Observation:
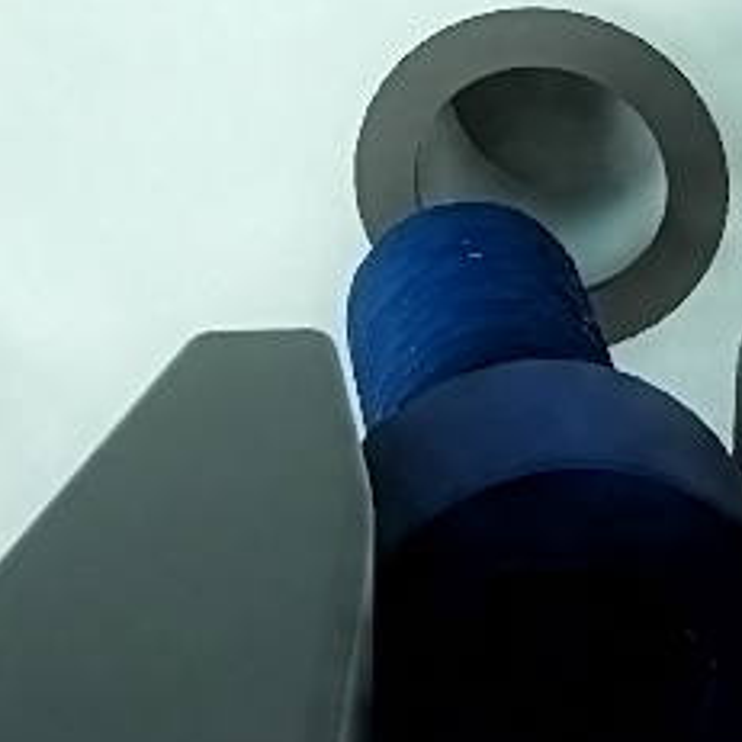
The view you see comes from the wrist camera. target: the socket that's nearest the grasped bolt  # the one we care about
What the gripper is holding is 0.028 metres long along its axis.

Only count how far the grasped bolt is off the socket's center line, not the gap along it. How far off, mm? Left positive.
1.4 mm
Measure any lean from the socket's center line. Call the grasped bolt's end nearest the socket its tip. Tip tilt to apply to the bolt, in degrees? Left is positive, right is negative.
-11°
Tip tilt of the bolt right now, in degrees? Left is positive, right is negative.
+11°
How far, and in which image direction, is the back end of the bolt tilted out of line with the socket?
11° to the right
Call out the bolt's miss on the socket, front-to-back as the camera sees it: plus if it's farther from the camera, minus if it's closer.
+2.7 mm
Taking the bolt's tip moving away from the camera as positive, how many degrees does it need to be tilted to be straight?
-7°
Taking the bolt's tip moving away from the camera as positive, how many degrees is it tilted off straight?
7°
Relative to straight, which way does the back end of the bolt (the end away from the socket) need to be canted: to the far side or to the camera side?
Far side
